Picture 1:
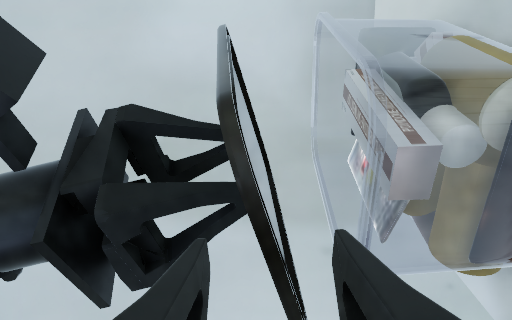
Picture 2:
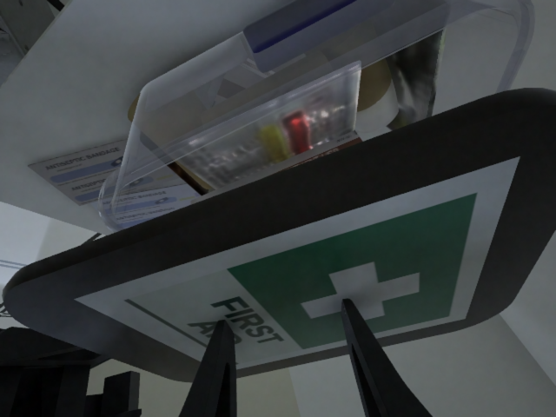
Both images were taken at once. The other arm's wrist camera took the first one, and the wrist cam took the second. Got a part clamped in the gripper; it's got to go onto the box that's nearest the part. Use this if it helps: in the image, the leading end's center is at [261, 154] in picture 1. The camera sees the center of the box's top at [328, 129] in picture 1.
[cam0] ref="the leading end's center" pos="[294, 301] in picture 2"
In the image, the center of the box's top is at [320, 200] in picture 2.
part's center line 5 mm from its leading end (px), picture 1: [253, 156]
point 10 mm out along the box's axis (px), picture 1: [313, 130]
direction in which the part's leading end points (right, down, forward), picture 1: [0.96, -0.28, -0.06]
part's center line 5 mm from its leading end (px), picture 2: [295, 312]
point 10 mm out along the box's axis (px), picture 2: [327, 215]
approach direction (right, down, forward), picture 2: [-0.26, -0.77, 0.58]
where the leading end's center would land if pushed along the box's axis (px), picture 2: [269, 220]
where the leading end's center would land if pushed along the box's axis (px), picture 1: [335, 152]

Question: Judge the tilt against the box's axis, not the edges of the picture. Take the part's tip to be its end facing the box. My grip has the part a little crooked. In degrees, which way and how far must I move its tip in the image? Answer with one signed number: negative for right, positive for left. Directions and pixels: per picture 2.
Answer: 7°

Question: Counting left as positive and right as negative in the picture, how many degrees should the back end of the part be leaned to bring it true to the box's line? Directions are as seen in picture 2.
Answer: -7°

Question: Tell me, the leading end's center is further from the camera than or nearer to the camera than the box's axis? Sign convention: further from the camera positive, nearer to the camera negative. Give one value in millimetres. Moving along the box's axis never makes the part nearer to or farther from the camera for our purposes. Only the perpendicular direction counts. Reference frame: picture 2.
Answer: 1.3

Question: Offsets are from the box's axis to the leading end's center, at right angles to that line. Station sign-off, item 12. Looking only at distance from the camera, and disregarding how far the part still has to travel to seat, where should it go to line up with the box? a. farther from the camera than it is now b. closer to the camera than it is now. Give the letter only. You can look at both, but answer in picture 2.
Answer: b

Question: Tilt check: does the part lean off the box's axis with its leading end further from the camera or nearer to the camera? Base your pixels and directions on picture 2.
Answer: further

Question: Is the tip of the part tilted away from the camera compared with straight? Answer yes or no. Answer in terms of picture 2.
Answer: yes

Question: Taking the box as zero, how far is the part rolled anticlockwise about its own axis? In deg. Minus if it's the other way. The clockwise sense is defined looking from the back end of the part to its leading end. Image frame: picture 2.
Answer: -1

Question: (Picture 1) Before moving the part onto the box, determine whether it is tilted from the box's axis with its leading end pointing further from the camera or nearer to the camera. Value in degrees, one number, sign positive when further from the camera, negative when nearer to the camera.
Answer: -1

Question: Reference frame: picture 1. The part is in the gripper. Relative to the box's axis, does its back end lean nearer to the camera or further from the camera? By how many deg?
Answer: 1° further

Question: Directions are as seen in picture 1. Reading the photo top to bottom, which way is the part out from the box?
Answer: Toward the bottom

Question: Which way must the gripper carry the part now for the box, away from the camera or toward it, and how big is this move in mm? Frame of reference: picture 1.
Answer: Away from the camera, 25.3 mm.

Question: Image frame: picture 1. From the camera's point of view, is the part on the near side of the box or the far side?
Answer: The near side.
